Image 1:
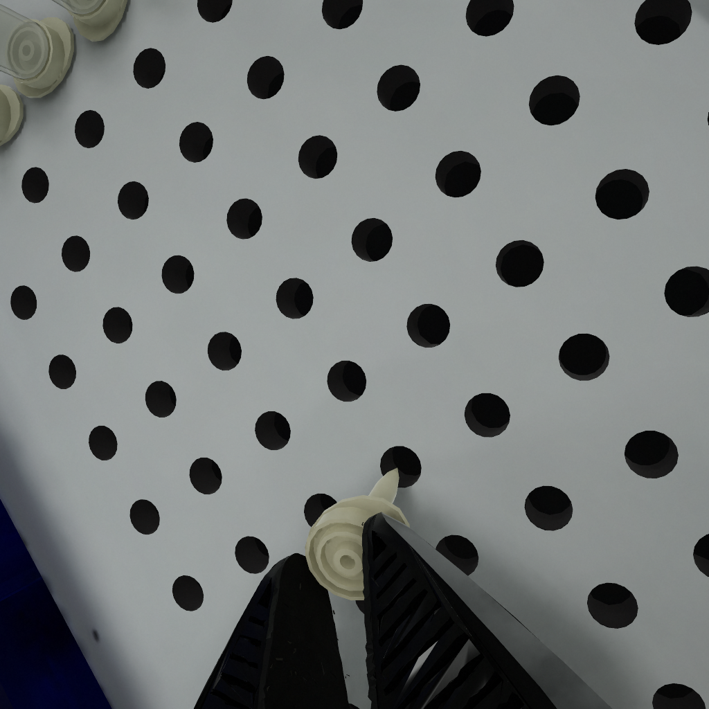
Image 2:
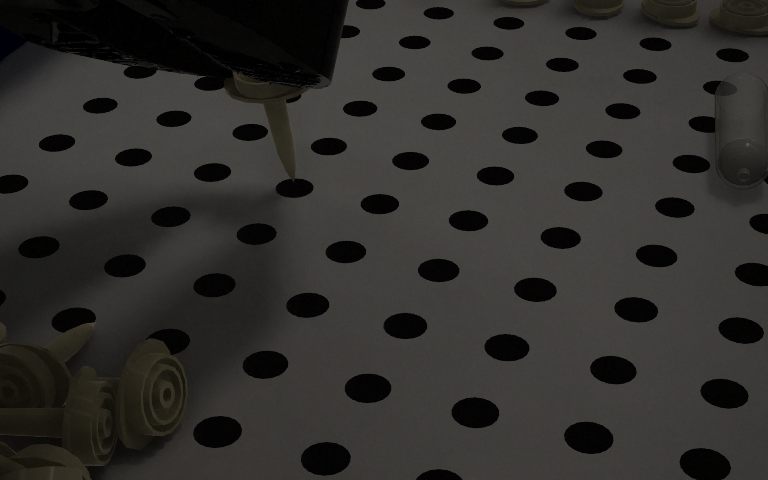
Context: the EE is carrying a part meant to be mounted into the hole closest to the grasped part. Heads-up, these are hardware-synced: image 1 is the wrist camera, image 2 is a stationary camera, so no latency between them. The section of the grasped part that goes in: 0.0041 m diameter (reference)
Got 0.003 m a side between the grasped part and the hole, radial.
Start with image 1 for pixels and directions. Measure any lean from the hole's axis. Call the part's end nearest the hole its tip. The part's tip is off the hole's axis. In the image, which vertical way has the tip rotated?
Up
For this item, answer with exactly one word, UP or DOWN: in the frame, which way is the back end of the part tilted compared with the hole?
DOWN
